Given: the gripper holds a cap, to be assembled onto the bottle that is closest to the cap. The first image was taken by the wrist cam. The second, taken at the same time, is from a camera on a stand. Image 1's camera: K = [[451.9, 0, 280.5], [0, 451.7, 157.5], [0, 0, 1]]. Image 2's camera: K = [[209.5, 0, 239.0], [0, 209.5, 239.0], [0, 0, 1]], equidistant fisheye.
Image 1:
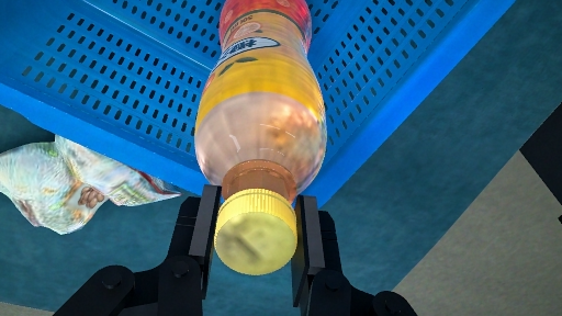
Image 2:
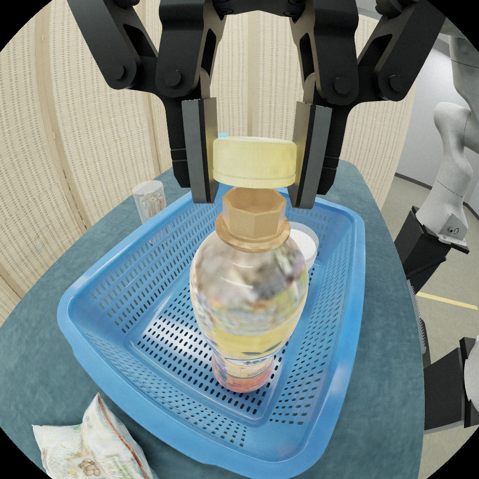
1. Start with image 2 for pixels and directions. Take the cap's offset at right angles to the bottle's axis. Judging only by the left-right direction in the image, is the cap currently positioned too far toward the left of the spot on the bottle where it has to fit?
Yes
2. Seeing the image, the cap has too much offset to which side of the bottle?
The left
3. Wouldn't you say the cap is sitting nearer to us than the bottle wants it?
No
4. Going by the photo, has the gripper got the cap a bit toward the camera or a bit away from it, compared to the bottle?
A bit away from the camera, 2 mm.
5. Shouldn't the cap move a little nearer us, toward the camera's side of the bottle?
Yes
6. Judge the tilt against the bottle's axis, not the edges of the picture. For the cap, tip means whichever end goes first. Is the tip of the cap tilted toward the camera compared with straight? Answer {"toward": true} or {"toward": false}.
{"toward": true}
